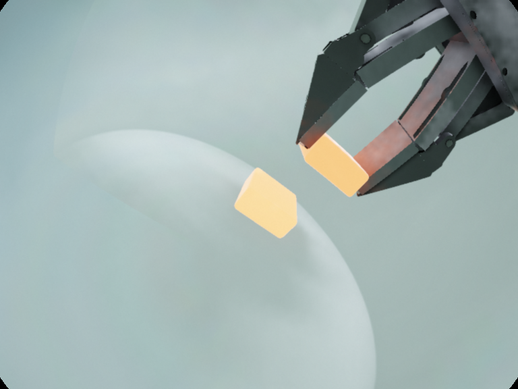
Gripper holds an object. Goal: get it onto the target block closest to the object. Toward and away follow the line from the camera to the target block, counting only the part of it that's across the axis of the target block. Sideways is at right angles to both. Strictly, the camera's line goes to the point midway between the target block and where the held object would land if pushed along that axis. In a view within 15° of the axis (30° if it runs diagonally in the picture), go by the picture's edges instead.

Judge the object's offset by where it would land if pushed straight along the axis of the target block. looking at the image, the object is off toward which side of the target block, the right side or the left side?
the right side
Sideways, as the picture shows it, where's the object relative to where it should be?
Too far right
